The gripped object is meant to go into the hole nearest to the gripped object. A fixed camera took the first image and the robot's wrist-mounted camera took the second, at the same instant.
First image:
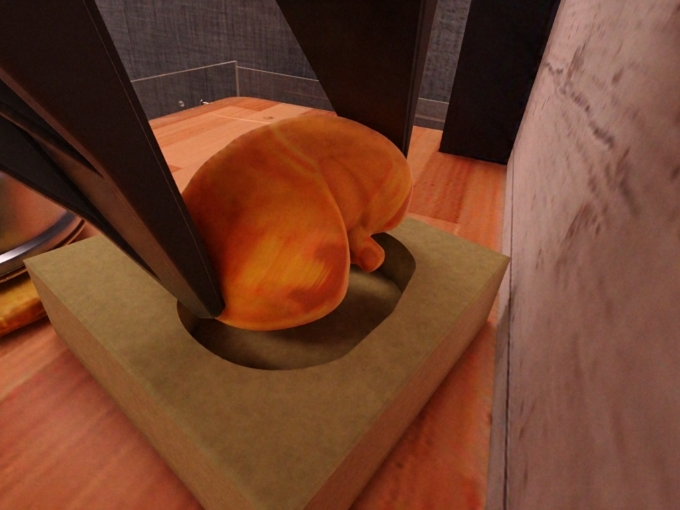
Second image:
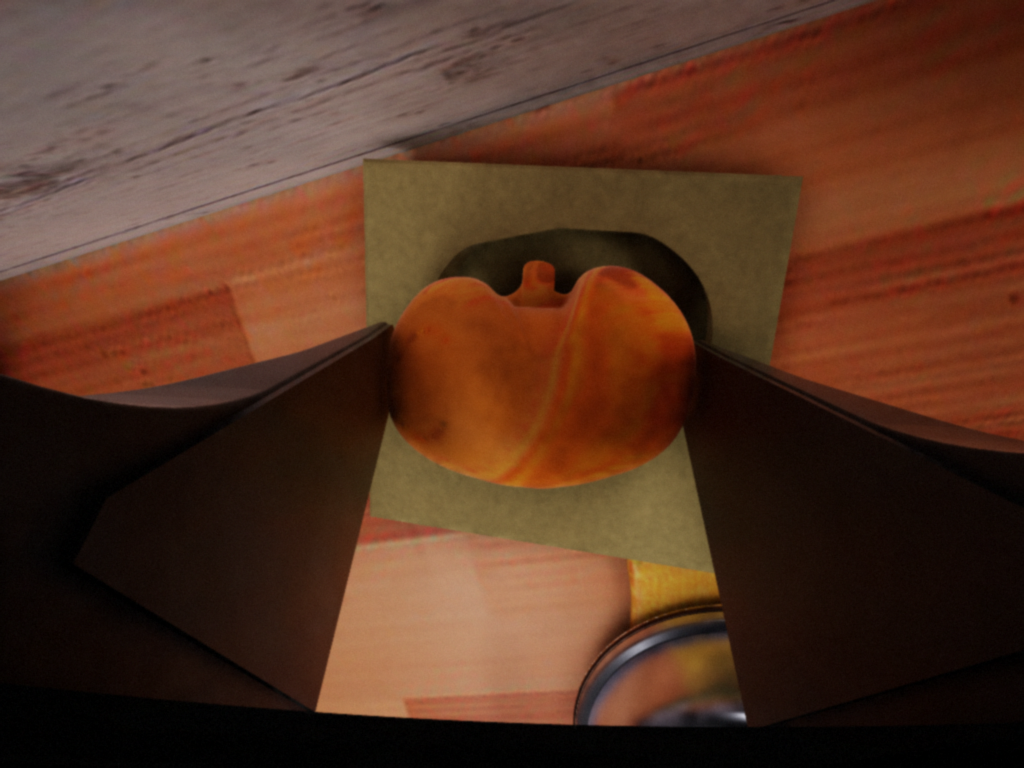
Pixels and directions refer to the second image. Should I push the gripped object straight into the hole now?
No. Tilt the gripped object's back end 14 degrees to the left and 3 degrees toward the bottom of the picture, pivoting on its leading end. Shift the gripped object 3.8 mm to the right and 5.6 mm toward the top of the picture. Then push it straight in.

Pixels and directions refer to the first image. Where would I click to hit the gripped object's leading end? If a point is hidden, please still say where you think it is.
(300, 229)

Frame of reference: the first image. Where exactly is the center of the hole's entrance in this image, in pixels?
(307, 272)

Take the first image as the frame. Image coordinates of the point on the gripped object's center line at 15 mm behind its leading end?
(295, 181)

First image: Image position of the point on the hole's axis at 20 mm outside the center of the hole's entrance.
(309, 202)

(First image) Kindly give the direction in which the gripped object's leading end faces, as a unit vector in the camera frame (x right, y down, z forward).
[0.02, 0.69, 0.72]

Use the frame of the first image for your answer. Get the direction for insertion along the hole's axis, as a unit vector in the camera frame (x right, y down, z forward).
[-0.08, 0.83, 0.55]

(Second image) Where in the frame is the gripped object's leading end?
(537, 372)

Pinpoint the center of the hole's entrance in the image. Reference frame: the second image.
(561, 339)

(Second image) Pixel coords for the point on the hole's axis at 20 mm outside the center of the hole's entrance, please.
(546, 360)

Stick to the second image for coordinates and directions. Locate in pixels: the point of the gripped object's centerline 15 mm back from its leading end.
(542, 388)

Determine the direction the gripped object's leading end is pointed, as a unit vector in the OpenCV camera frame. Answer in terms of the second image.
[-0.01, -0.23, 0.97]

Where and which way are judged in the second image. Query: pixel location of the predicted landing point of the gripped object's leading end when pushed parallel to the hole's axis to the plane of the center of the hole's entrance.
(544, 362)

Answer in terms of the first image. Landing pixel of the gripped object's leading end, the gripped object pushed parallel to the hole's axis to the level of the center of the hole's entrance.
(300, 257)

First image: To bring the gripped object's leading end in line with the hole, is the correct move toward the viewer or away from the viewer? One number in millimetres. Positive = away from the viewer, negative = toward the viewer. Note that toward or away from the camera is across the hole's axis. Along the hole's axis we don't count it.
-6.5

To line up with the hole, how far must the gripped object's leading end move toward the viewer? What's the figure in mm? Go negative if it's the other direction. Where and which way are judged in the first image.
6.5
